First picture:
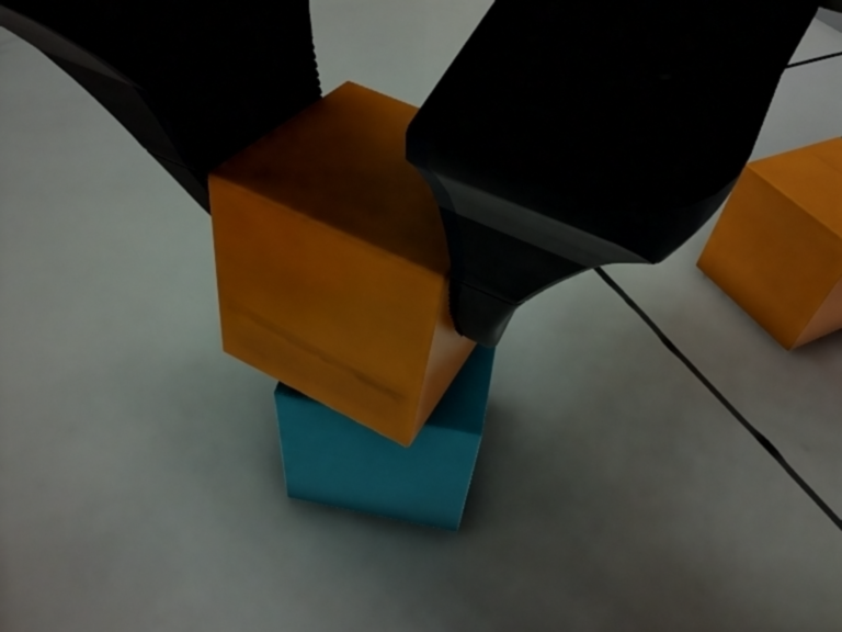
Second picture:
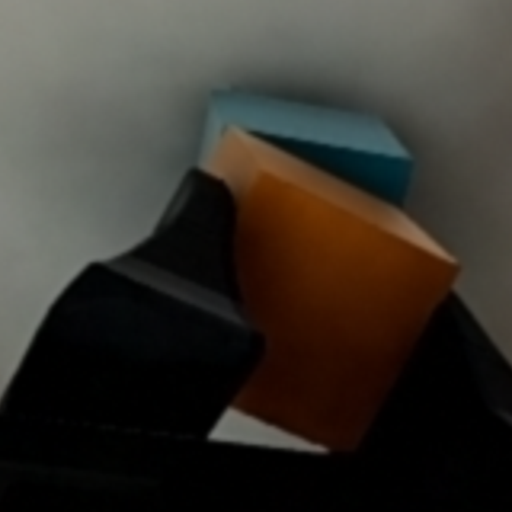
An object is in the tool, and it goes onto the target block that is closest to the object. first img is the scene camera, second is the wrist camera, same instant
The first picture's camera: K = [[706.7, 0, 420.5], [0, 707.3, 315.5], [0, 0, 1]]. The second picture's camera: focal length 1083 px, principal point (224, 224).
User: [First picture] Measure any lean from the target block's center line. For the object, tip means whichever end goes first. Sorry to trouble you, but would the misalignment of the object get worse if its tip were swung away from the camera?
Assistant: No
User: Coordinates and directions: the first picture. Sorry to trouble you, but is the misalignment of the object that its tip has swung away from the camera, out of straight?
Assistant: No
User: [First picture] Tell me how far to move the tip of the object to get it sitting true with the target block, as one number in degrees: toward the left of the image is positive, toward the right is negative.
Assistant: -3.7°
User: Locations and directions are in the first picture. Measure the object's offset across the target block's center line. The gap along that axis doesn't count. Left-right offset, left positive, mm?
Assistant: 6.5 mm
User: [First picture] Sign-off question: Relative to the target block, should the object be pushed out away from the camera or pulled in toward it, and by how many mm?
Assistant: Out away from the camera, 2.4 mm
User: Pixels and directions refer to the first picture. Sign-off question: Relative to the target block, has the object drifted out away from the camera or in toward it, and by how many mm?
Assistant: In toward the camera, 2.4 mm
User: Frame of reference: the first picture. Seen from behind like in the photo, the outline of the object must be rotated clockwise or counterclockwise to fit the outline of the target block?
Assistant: counterclockwise
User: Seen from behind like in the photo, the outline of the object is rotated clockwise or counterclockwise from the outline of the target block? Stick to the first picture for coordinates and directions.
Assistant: clockwise
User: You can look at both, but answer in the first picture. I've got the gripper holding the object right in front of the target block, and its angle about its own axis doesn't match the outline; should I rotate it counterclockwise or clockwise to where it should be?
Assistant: Rotate it 16.8° counterclockwise.
